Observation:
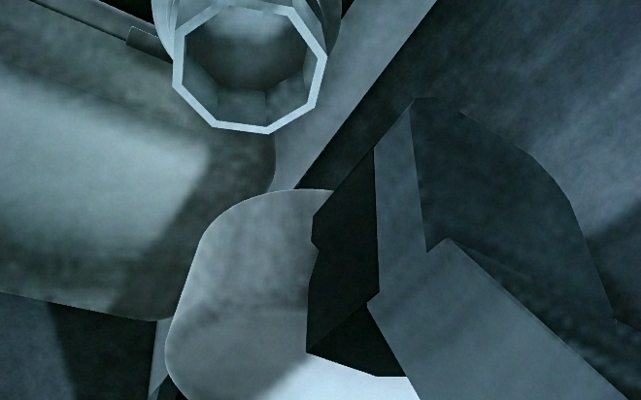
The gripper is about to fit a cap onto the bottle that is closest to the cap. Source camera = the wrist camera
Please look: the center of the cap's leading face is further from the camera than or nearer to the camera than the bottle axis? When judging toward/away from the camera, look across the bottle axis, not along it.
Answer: further

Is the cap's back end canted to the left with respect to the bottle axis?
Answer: yes

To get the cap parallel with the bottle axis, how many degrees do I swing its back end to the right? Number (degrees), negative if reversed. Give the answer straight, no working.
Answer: 11.1

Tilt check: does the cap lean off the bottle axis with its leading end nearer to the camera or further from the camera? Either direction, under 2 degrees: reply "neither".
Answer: neither

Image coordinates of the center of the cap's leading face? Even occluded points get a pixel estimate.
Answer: [320, 279]

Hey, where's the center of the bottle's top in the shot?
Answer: [249, 71]

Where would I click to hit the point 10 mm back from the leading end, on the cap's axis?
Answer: [310, 351]

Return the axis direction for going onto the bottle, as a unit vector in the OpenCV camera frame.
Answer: [-0.12, -0.73, 0.67]

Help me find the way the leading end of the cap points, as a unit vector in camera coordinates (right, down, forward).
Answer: [0.07, -0.72, 0.70]

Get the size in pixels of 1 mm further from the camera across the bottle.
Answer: 5.8

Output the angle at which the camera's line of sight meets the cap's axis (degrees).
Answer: 51.0

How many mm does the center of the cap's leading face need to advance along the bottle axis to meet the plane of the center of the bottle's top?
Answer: 36.6 mm

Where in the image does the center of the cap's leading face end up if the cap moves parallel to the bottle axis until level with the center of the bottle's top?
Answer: [299, 104]
